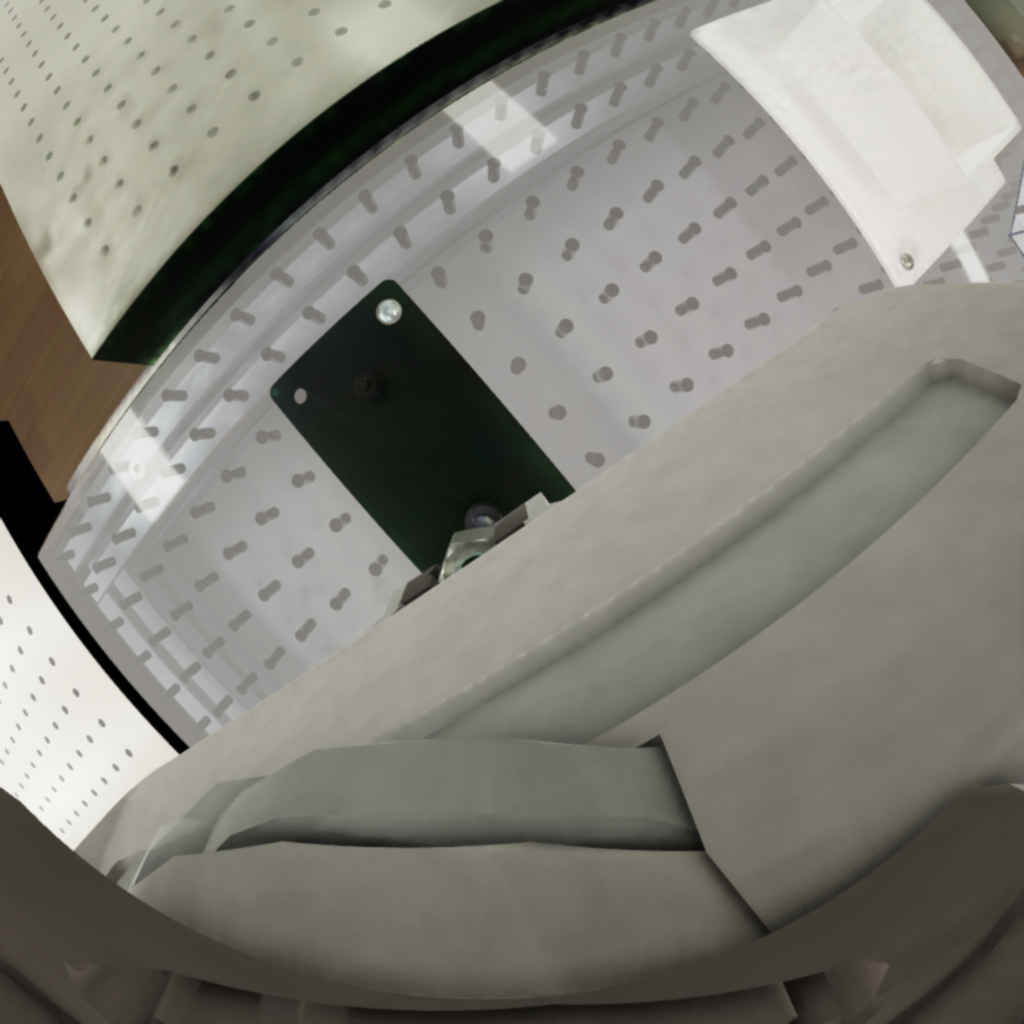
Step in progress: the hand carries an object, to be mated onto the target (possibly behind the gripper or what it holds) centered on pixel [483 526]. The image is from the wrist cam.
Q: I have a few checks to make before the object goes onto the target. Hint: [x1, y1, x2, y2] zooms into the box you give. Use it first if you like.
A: [420, 510, 590, 680]
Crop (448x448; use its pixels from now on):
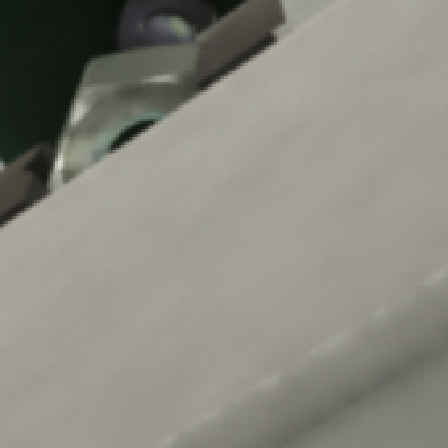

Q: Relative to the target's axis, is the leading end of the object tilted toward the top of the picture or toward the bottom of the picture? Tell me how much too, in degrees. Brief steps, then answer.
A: Leading end at (160, 135)
10 mm back along its center line: (158, 173)
If it were straight, that would be at (157, 164)
The difference has a component of 8.8 px toward the bottom of the picture
At about 10.15 px/mm, that's 8.8 / 10.15 = 0.9 mm
Its tail end leans asin(0.9 / 10) = 5° that way, so its leading end points toward the top of the picture
Answer: Up, 5 degrees

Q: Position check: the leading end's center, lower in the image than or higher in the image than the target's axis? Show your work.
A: Leading end at (160, 135), target at (166, 44)
Gap along the axis ≈ 54.8 mm
Pushed straight on, it lands at (169, 28)
Its miss has a component of 15.9 px toward the top of the picture
Scale that way ≈ 6.96 px/mm
Offset = 15.9 / 6.96 = 2.3 mm
Answer: Higher
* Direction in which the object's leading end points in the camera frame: [-0.04, -0.27, 0.96]
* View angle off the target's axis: 12 degrees
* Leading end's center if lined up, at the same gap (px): (155, 157)
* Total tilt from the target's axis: 5 degrees
